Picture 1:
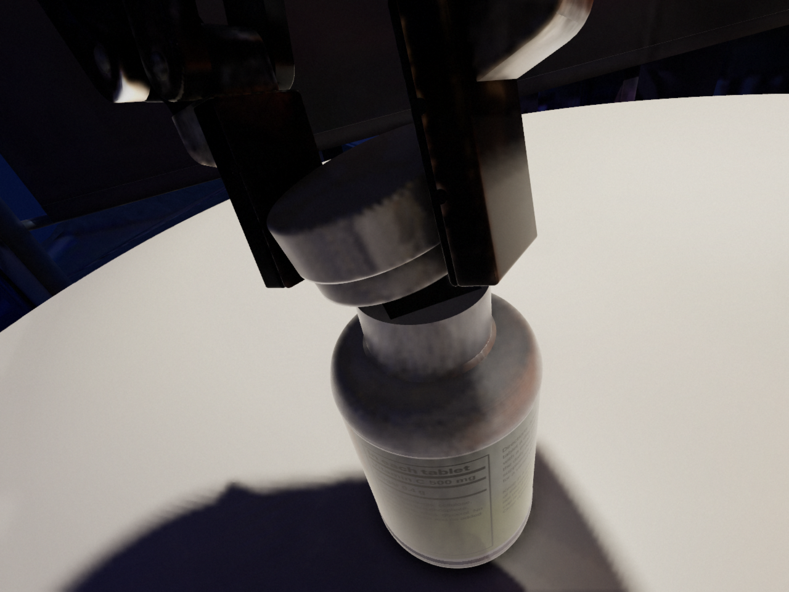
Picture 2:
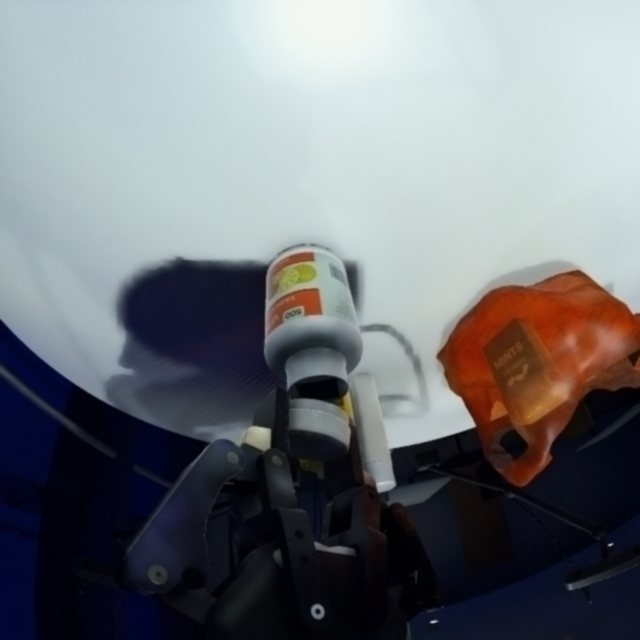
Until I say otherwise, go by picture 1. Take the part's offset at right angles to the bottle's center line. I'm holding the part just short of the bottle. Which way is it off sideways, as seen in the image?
Left.
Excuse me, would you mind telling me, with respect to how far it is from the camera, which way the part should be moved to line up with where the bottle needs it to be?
Farther from the camera
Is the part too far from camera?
No
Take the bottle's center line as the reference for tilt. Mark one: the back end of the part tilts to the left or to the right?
left
